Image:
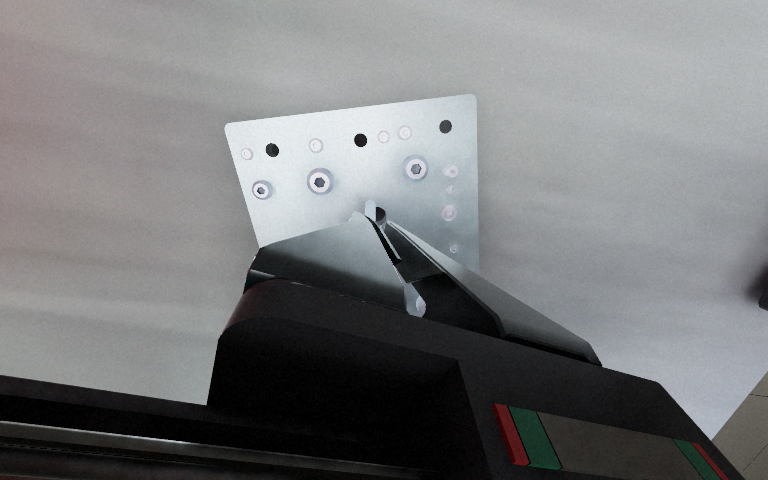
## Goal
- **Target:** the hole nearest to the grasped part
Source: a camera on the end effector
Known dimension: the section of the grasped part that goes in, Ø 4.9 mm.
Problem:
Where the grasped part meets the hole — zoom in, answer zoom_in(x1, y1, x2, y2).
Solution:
zoom_in(320, 160, 420, 260)
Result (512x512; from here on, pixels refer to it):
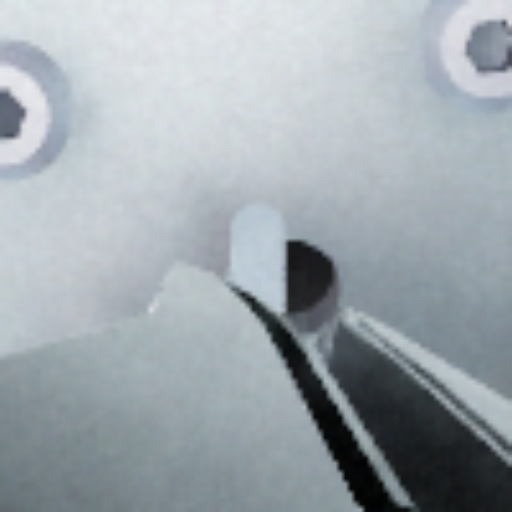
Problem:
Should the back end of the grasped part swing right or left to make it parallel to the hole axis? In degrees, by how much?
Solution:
Right, 2°
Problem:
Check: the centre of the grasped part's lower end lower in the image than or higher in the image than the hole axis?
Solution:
Higher
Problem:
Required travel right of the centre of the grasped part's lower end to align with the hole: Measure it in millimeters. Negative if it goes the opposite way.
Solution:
3
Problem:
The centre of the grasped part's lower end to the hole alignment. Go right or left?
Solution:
Right
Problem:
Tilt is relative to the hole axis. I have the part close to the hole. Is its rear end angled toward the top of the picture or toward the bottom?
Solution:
Bottom
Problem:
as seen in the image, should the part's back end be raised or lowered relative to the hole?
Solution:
it should be raised.
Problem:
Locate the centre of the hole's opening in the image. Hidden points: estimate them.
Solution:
(290, 289)
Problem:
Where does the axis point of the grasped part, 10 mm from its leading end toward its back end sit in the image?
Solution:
(256, 282)
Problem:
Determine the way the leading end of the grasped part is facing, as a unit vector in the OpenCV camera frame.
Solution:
[-0.02, -0.63, 0.78]
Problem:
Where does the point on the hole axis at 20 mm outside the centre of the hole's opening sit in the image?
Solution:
(299, 348)
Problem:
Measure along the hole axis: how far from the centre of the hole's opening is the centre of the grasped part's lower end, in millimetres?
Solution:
Hard to tell from nearly end-on: roughly 0 to 14 mm. A side view would help.
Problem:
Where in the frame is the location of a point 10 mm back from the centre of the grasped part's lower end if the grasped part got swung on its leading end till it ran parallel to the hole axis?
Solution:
(260, 246)
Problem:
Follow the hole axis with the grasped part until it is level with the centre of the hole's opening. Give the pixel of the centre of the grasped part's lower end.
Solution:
(257, 215)
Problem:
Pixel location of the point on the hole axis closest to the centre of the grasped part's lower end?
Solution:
(292, 298)
